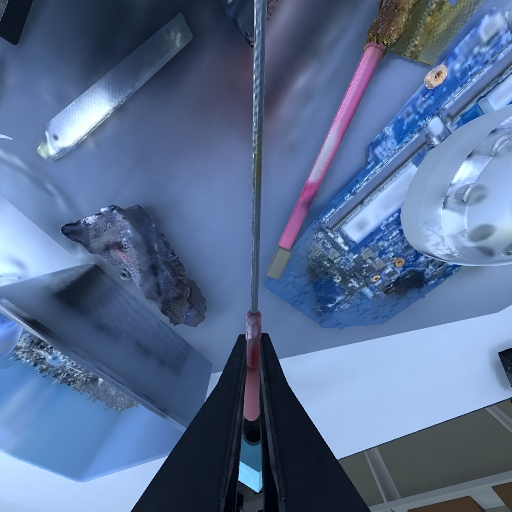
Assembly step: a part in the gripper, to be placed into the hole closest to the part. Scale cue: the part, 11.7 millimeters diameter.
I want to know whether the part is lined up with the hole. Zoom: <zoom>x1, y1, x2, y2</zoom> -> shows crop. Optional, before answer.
<zoom>180, 350, 300, 470</zoom>
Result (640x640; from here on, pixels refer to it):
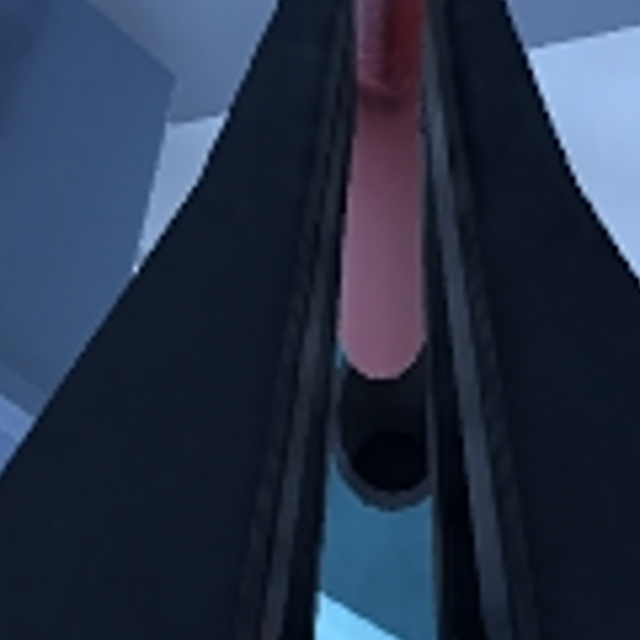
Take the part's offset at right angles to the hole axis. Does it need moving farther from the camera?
Yes.
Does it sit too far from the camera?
No.
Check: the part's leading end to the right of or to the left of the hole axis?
Left
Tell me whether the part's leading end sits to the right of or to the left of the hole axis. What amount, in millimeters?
1.7 mm left
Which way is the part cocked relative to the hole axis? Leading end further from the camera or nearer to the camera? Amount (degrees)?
1° nearer
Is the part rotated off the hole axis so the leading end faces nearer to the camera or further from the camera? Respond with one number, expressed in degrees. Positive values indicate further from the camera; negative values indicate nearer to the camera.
-1
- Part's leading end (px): [381, 329]
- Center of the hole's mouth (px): [393, 410]
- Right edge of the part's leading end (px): [423, 330]
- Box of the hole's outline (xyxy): [337, 339, 447, 492]
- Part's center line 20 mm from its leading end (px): [384, 226]
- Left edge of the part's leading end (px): [340, 328]
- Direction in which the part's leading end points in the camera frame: [-0.02, 0.95, 0.31]
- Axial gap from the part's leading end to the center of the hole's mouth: 23.0 mm
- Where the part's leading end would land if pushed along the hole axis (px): [380, 430]
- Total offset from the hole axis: 2.6 mm
